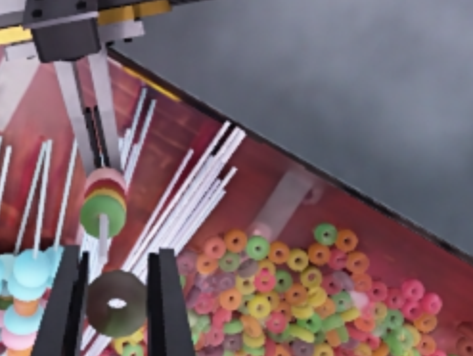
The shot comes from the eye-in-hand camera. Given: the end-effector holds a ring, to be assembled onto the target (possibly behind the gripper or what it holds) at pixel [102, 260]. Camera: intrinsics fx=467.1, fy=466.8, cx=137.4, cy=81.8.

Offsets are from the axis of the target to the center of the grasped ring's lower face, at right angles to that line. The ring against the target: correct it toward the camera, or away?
away
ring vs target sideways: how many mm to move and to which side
4.2 mm, left
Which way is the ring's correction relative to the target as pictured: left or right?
Left
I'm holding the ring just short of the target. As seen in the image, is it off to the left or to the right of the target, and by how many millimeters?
To the right, 4.2 mm
